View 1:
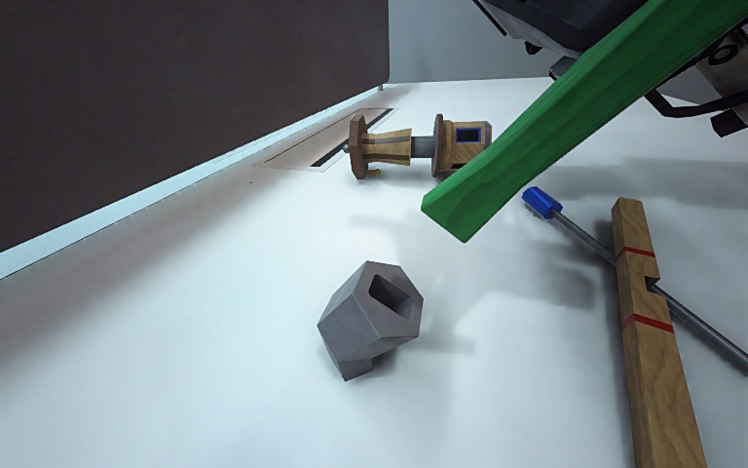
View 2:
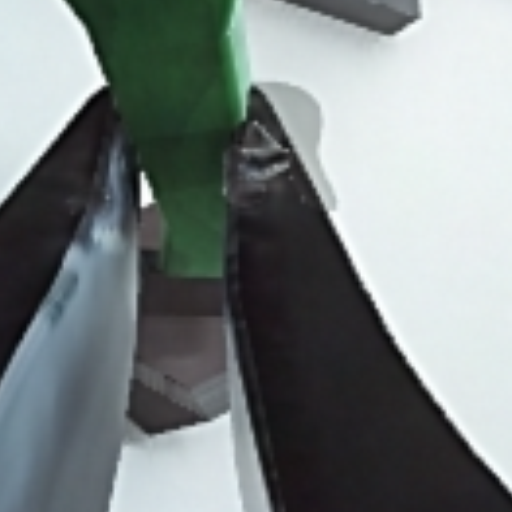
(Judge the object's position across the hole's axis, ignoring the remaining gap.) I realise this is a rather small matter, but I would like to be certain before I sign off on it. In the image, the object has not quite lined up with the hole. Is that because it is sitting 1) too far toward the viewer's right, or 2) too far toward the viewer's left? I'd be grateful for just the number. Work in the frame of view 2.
1
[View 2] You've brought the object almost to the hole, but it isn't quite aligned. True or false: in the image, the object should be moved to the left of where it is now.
True
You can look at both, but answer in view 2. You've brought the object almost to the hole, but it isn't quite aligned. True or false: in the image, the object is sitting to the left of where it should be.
False
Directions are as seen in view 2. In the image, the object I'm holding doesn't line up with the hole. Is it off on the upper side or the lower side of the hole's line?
lower
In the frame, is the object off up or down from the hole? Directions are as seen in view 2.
down
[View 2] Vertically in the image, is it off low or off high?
Low
